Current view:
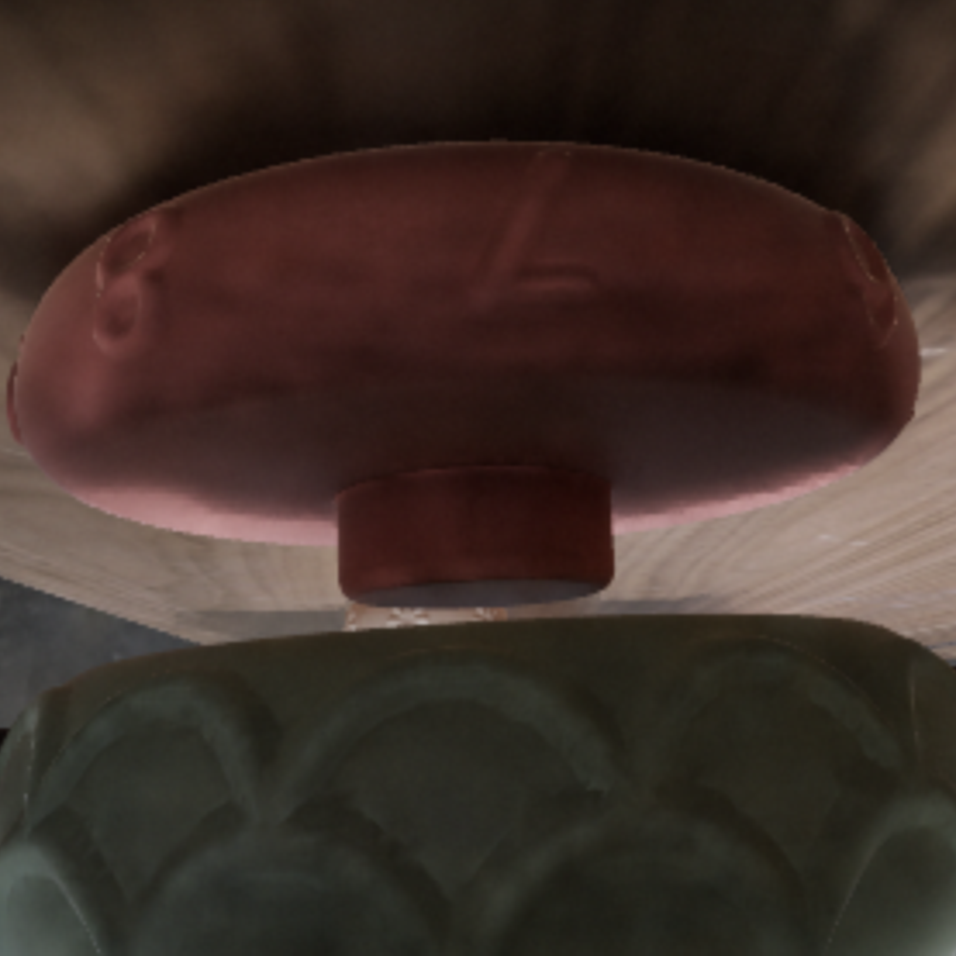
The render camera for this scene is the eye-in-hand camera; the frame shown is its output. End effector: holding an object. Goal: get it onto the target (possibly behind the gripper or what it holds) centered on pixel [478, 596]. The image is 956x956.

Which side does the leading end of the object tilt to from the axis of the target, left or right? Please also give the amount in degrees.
Left, 1°
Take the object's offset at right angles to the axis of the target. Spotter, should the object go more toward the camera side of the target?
No
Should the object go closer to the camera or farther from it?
Farther
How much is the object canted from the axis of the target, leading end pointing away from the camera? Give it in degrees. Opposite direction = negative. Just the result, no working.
0
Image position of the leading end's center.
(484, 654)
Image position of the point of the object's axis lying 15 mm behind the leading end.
(497, 904)
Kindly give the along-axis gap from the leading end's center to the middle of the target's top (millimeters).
5.7 mm
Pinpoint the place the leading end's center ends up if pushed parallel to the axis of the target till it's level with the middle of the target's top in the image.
(480, 572)
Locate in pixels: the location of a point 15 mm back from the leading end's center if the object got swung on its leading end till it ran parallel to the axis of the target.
(495, 904)
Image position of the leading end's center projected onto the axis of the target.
(481, 666)
